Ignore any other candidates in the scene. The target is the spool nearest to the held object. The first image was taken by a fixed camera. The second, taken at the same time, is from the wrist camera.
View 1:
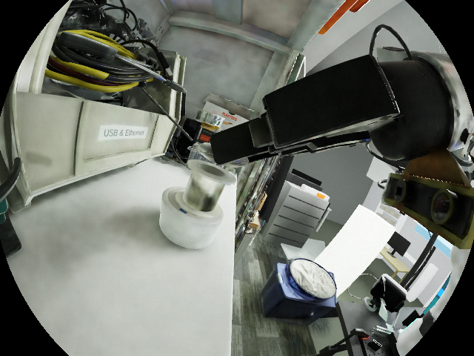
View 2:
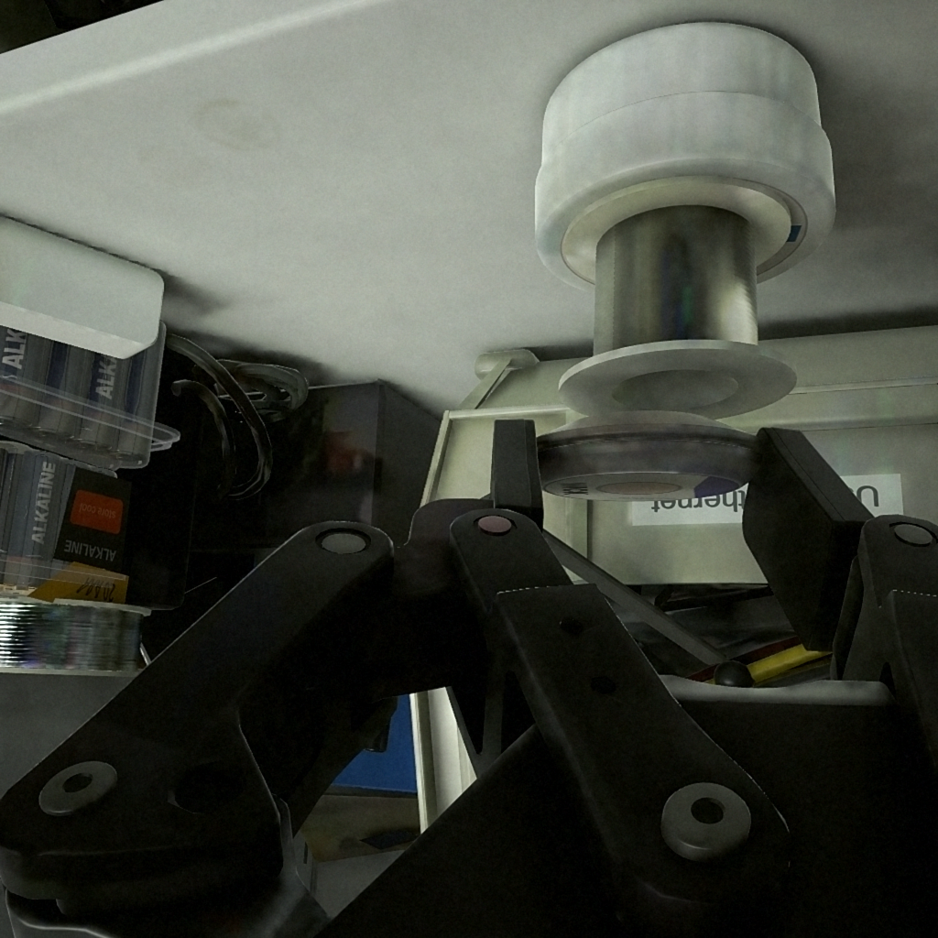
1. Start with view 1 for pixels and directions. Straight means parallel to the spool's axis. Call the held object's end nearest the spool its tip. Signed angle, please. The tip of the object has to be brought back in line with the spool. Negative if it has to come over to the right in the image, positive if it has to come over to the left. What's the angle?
4°
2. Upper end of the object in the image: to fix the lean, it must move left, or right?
right
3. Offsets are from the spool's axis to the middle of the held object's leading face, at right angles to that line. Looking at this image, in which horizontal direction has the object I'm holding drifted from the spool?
To the right.
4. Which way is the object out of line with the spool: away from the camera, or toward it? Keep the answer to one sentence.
It is out of line away from the camera.
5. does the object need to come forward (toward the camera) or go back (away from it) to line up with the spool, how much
forward, 5.2 mm
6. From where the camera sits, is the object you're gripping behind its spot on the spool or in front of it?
Behind
